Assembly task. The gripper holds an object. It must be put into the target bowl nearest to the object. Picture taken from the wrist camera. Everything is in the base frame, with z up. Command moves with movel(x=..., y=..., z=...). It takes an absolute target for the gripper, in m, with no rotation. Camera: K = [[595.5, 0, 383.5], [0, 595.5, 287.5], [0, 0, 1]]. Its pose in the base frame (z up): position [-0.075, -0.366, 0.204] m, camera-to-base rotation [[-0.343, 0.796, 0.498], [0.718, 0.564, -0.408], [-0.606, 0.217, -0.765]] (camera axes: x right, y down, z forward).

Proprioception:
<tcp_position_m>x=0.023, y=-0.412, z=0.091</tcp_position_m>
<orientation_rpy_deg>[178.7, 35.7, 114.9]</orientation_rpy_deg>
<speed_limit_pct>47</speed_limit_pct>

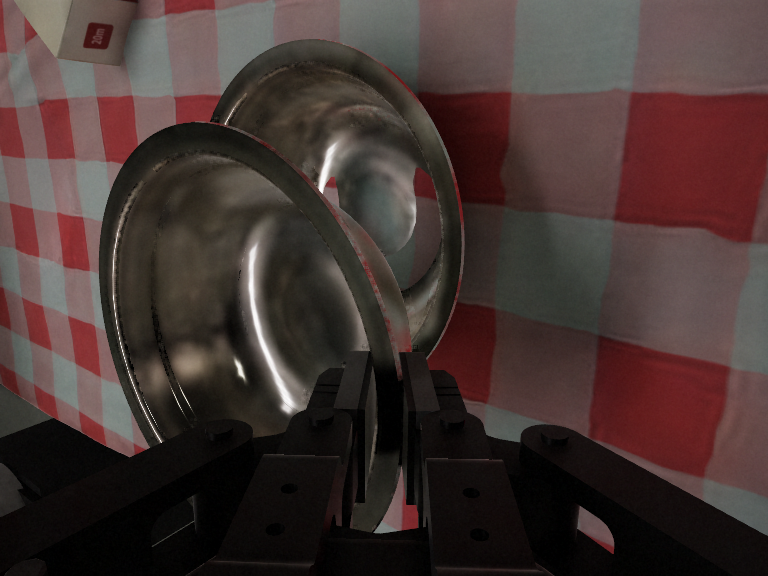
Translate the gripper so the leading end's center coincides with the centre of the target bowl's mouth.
movel(x=0.006, y=-0.441, z=0.076)

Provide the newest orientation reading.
[178.7, 35.7, 114.9]

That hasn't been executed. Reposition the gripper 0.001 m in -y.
movel(x=0.023, y=-0.413, z=0.091)
